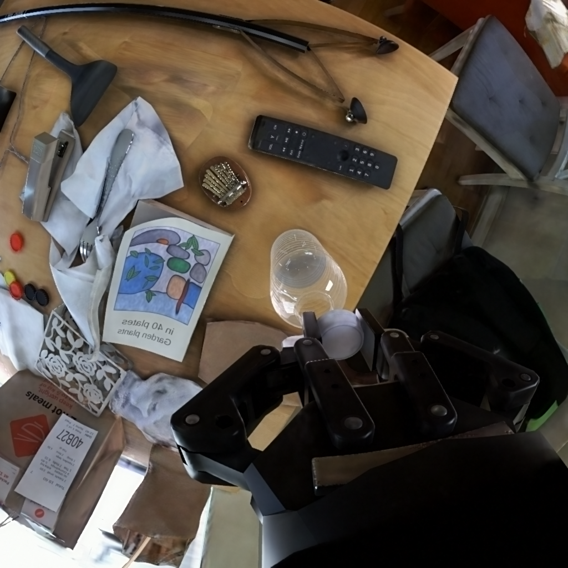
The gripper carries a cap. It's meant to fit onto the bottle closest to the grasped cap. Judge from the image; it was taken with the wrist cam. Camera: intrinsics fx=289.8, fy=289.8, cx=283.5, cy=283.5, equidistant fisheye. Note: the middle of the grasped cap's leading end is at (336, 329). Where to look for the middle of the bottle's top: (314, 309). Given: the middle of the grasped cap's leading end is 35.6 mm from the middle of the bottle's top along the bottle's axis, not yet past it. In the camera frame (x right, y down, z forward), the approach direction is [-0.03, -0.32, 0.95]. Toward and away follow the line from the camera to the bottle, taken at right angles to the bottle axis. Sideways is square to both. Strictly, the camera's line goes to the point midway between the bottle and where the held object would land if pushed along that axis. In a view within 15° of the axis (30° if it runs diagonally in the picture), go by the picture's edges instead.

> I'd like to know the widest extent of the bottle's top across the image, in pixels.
40

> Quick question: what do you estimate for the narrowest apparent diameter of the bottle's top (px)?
36

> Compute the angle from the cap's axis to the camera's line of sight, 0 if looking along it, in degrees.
38

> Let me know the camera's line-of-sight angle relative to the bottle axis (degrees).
25

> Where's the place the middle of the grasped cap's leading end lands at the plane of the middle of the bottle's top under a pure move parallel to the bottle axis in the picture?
(326, 305)

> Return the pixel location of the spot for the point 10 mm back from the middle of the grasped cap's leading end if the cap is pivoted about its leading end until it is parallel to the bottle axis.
(340, 338)
